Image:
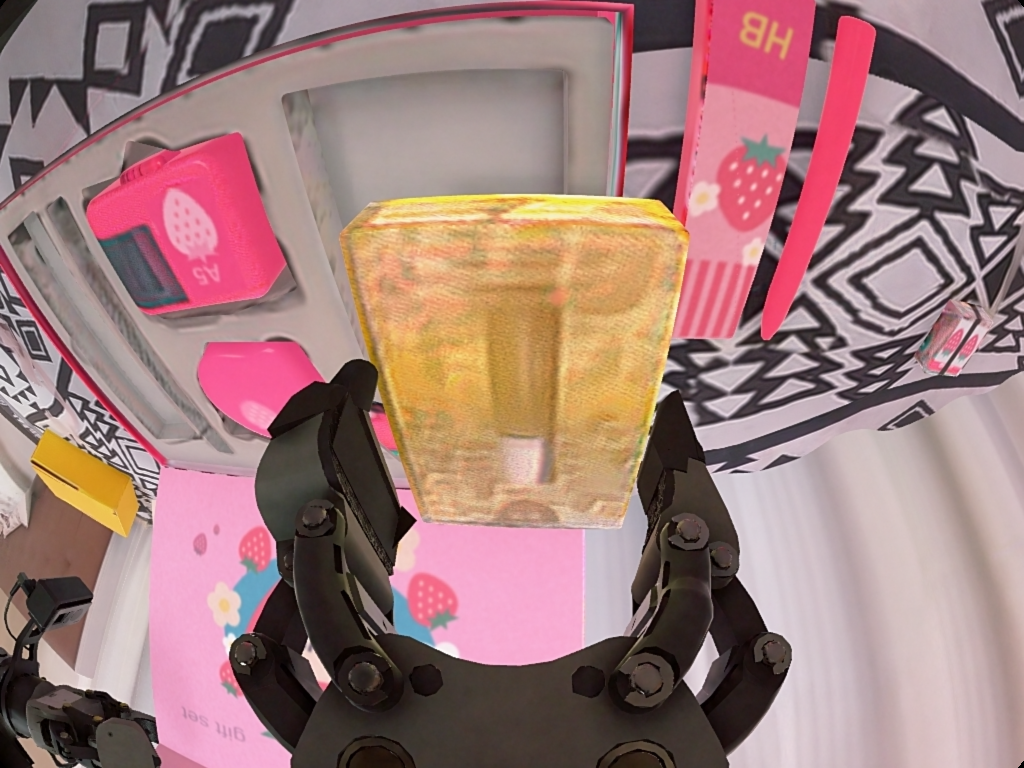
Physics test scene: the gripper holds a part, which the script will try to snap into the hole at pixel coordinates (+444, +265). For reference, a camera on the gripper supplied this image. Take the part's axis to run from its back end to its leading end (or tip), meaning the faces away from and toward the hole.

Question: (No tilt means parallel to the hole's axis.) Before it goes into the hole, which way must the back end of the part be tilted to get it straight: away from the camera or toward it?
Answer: The back end must be tilted 9° away from the camera.
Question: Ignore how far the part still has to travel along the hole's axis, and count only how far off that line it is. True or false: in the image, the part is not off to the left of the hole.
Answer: True
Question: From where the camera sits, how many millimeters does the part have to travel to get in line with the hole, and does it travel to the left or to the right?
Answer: 29 mm, to the left
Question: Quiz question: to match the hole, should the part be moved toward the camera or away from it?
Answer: Toward it
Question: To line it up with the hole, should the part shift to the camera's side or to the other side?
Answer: the camera's side
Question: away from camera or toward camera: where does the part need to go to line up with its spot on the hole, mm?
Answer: toward camera, 23 mm
